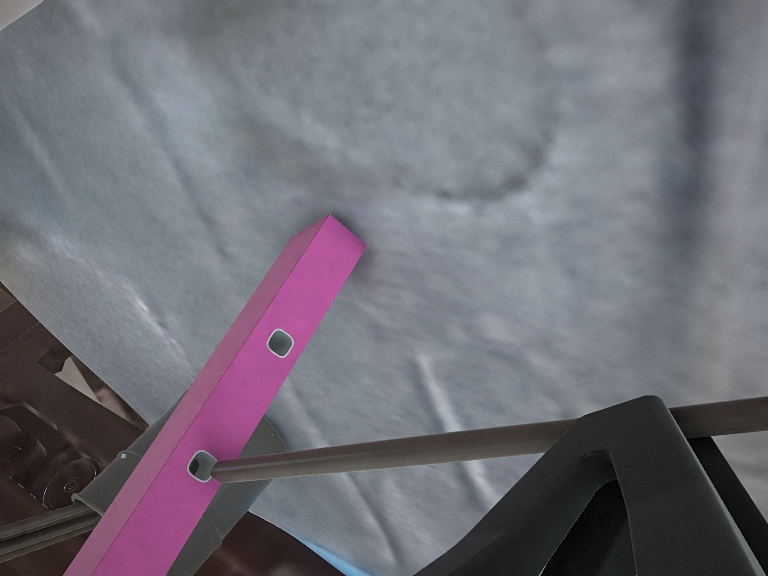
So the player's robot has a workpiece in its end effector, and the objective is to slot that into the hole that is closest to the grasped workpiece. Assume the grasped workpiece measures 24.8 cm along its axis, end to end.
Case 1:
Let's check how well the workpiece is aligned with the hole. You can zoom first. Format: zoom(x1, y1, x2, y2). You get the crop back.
zoom(180, 400, 290, 510)
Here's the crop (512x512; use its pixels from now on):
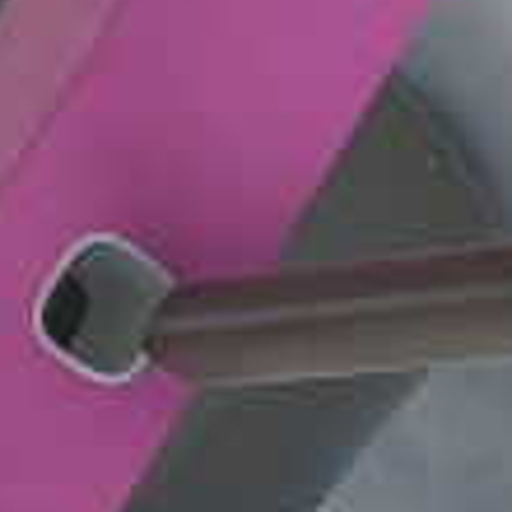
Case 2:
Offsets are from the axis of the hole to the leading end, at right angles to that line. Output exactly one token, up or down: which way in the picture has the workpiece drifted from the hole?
down
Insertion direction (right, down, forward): [-0.51, 0.20, 0.84]
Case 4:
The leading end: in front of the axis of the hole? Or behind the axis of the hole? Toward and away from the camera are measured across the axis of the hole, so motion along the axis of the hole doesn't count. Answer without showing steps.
Behind
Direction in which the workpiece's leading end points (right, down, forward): [-0.63, 0.22, 0.75]
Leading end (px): (182,335)
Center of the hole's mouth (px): (106,307)
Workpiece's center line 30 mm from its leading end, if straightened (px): (360,331)
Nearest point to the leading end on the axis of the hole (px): (123,307)
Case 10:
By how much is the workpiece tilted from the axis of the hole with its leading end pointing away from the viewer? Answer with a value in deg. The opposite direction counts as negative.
-8
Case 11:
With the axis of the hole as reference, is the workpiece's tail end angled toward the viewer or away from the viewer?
Away
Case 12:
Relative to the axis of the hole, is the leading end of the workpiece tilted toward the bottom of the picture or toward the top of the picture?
Down
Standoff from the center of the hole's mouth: 3 mm
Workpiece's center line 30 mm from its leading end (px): (430,309)
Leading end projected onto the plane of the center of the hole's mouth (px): (165,336)
